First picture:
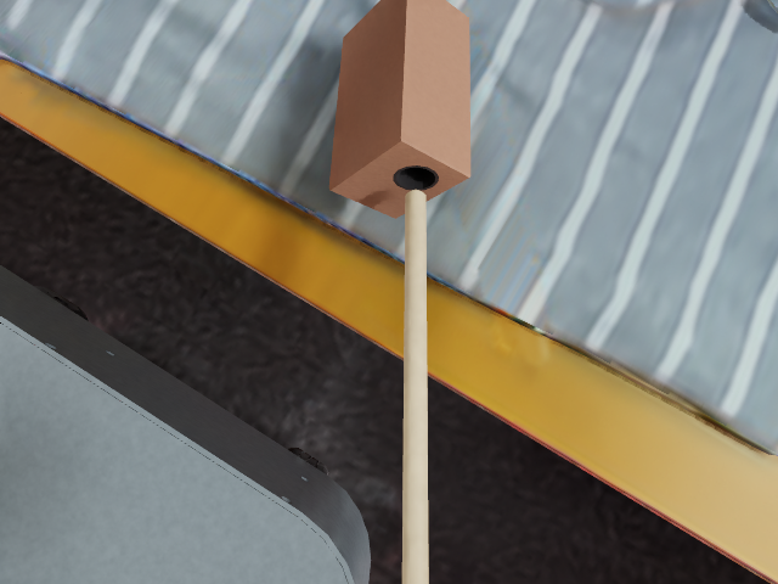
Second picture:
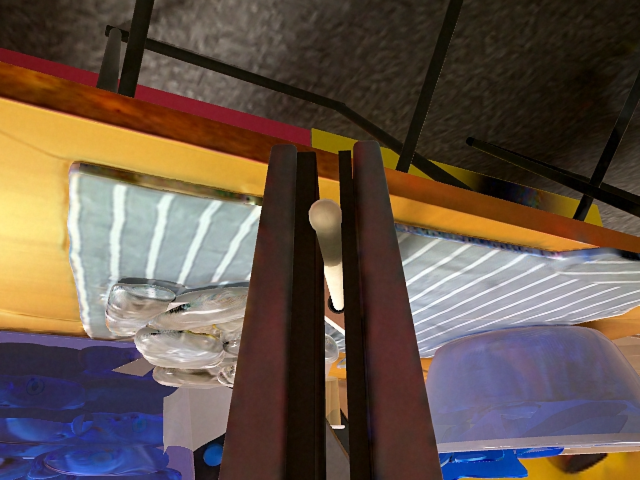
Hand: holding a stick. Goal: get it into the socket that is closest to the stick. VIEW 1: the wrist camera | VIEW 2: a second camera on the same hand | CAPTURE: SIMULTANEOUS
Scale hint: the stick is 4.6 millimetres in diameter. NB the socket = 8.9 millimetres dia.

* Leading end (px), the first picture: (415, 192)
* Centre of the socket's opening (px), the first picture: (415, 178)
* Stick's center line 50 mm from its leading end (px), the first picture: (415, 422)
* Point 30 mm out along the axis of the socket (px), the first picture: (411, 303)
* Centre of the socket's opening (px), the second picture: (338, 302)
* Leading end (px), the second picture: (338, 305)
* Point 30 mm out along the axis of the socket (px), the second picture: (339, 296)
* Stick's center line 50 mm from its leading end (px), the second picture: (337, 295)
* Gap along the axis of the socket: 4.6 mm
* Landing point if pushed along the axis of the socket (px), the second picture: (338, 306)
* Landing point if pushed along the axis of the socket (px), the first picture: (416, 174)
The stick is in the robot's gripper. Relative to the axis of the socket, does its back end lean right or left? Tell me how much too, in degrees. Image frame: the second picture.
Left, 1°
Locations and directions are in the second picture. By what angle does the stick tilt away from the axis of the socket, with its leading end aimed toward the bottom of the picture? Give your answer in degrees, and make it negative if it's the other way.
-1
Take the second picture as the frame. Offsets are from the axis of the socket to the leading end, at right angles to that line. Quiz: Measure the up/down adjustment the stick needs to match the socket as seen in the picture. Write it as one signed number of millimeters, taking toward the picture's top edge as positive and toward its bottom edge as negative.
+1.6 mm
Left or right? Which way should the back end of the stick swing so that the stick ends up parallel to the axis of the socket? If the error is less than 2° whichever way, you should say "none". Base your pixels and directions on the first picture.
none
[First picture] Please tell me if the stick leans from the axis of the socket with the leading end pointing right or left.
Left
